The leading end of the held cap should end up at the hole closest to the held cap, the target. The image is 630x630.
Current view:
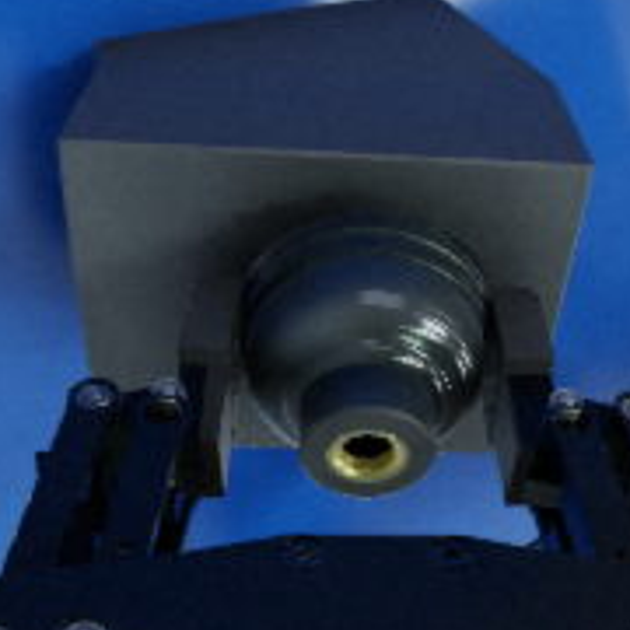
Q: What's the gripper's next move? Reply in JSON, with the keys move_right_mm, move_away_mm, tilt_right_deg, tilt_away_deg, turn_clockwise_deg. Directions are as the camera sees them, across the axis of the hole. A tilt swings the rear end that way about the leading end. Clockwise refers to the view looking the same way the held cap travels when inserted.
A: {"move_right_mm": 0.8, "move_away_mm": 7.1, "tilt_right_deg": 0, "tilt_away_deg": 0, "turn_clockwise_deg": 0}

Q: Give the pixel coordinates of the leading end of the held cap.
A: (363, 315)

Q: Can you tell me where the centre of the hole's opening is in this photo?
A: (368, 319)

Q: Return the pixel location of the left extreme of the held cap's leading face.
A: (239, 318)

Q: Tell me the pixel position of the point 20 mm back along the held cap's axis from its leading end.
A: (366, 400)

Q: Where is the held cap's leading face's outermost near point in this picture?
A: (359, 210)

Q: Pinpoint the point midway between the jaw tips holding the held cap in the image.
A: (363, 345)

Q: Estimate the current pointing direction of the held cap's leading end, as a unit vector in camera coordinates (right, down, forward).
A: [-0.02, -0.51, 0.86]

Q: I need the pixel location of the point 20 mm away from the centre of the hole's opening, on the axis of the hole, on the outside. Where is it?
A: (372, 399)

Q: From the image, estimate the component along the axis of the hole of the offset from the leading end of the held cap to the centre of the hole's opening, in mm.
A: 7 mm

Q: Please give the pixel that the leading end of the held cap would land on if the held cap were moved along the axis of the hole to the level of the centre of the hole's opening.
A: (362, 288)

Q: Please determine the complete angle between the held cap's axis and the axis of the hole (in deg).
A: 0 deg
